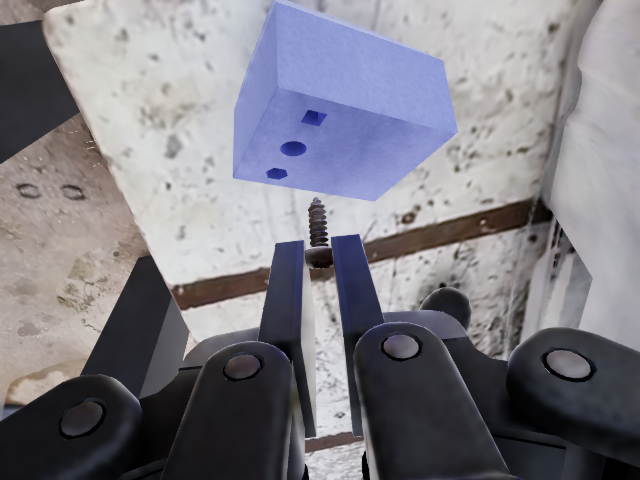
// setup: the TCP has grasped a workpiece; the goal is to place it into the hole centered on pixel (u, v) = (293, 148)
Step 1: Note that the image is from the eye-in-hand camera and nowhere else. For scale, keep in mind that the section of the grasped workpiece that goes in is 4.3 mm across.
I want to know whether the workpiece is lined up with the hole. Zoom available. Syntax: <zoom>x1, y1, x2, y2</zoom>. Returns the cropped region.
<zoom>200, 90, 370, 260</zoom>
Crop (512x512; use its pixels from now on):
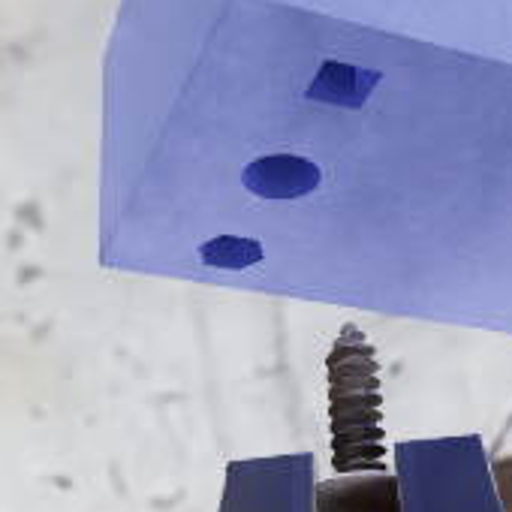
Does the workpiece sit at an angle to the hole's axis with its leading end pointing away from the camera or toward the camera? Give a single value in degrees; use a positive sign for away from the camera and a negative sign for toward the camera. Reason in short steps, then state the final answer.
Leading end at (348, 325)
10 mm back along its center line: (356, 442)
If it were straight, that would be at (355, 443)
The difference has a component of 0.6 px toward the camera
At about 4.94 px/mm, that's 0.6 / 4.94 = 0.1 mm
Its rear end leans asin(0.1 / 10) = 1° that way, so its leading end points away from the camera
So: 1
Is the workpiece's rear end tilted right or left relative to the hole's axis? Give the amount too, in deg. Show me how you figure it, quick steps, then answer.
Leading end at (348, 325)
10 mm back along its center line: (356, 442)
If it were straight, that would be at (355, 443)
The difference has a component of 0.7 px right
At about 13.2 px/mm, that's 0.7 / 13.2 = 0.1 mm
Its rear end leans asin(0.1 / 10) = 1° that way, so its leading end points left
So: 1° right
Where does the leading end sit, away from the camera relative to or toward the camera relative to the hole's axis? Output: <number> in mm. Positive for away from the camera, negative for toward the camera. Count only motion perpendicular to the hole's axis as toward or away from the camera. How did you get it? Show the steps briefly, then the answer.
Leading end at (348, 325), hole at (281, 177)
Gap along the axis ≈ 12.9 mm
Pushed straight in, it lands at (340, 186)
Its miss has a component of 11.4 px away from the camera
Scale that way ≈ 6.94 px/mm
Offset = 11.4 / 6.94 = 1.6 mm
So: 1.6
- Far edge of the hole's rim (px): (283, 199)
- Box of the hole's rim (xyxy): [241, 154, 320, 199]
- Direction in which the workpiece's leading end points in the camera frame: [-0.06, -0.92, 0.38]
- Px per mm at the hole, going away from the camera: 7.1
